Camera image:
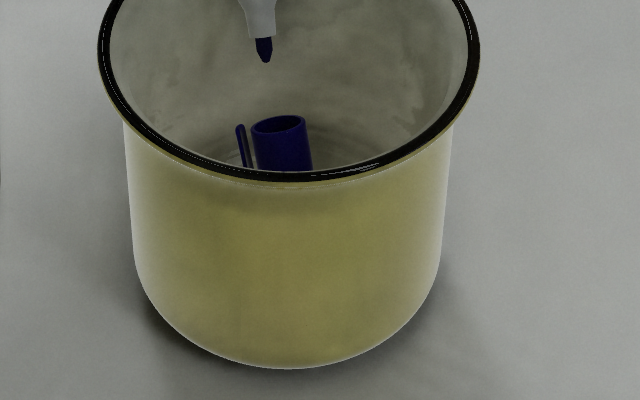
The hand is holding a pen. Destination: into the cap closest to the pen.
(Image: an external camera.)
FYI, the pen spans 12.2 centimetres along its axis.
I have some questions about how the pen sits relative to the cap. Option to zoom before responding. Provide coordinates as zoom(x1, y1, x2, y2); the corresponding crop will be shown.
zoom(150, 0, 390, 240)
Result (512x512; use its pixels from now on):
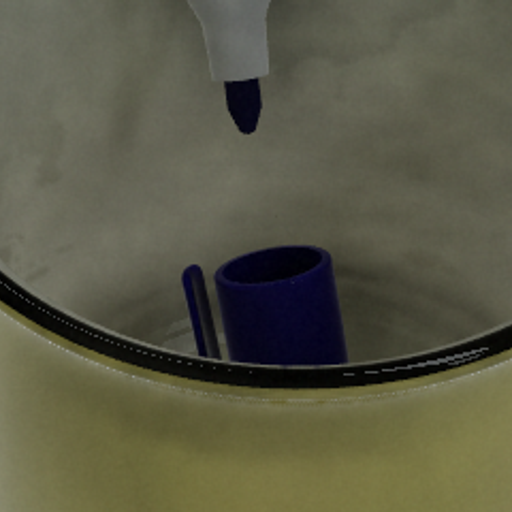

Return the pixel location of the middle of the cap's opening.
(272, 265)

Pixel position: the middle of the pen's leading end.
(248, 134)

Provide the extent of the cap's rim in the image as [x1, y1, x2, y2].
[222, 247, 321, 283]

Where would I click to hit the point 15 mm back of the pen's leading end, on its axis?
(233, 17)

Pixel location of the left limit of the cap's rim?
(222, 274)

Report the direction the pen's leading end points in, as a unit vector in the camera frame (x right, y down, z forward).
[0.12, 0.96, 0.25]

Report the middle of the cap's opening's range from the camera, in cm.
43.6 cm

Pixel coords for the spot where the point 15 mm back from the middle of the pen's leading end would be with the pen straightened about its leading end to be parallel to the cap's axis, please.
(227, 20)

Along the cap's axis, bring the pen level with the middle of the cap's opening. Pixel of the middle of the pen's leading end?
(274, 277)

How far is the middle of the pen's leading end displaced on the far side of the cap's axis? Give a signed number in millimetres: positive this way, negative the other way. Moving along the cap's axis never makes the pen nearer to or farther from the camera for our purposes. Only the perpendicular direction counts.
-5.2
